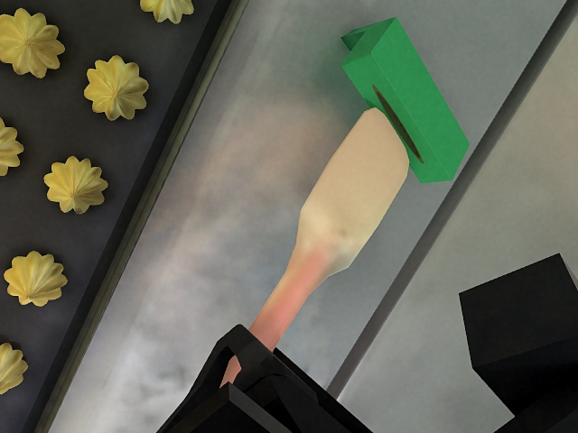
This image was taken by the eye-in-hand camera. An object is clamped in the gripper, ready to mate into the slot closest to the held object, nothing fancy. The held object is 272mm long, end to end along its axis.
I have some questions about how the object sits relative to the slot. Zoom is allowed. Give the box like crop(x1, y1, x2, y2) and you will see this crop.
crop(180, 40, 510, 370)
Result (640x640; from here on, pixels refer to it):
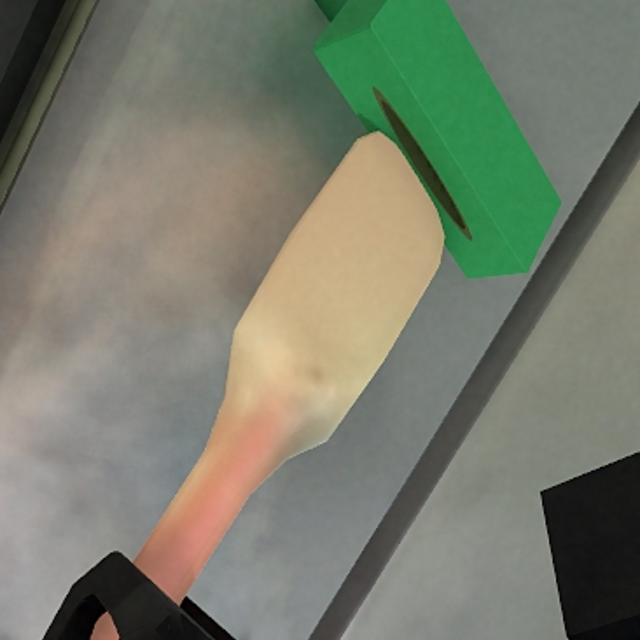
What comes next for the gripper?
Shift the object 5 mm closer to the camera. Then guide it straight in.
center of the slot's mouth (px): [424, 167]
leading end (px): [417, 179]
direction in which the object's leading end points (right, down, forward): [0.52, -0.73, 0.45]
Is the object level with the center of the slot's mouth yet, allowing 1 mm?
yes
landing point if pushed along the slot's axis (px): [417, 178]
